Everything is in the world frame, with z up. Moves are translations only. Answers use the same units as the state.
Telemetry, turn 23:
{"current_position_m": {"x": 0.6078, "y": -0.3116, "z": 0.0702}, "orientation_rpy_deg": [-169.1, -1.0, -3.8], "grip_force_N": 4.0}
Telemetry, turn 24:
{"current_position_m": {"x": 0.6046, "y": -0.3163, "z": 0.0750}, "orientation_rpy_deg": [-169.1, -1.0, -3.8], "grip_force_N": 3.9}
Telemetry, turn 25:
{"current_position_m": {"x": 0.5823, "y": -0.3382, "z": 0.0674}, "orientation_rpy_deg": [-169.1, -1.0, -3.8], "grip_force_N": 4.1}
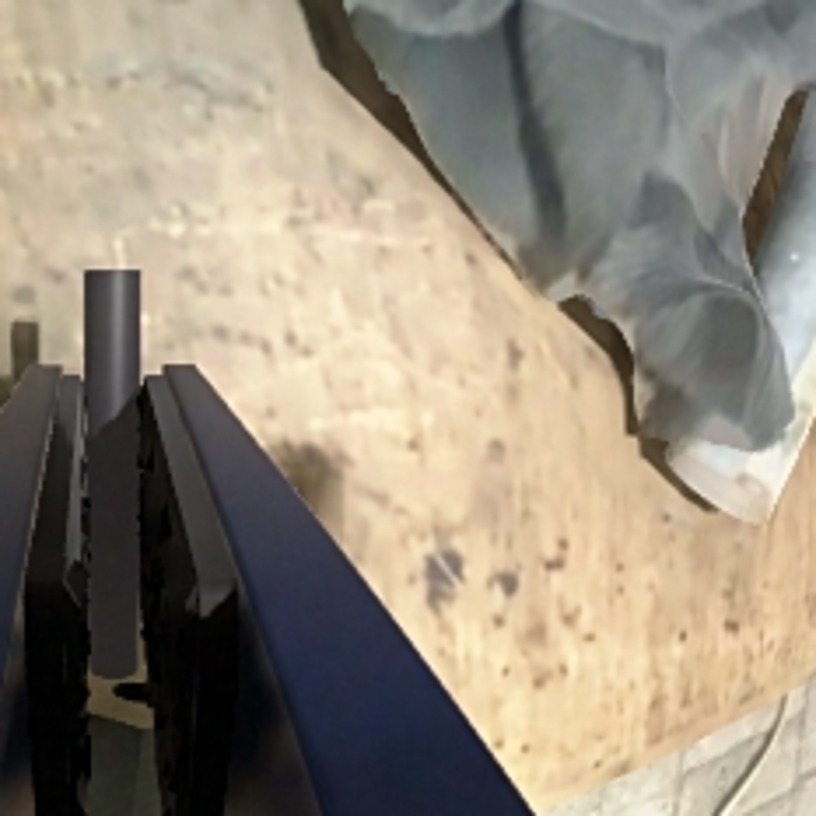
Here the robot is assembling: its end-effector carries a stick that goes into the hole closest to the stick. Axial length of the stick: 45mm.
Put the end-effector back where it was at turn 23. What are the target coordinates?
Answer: {"x": 0.6078, "y": -0.3116, "z": 0.0702}
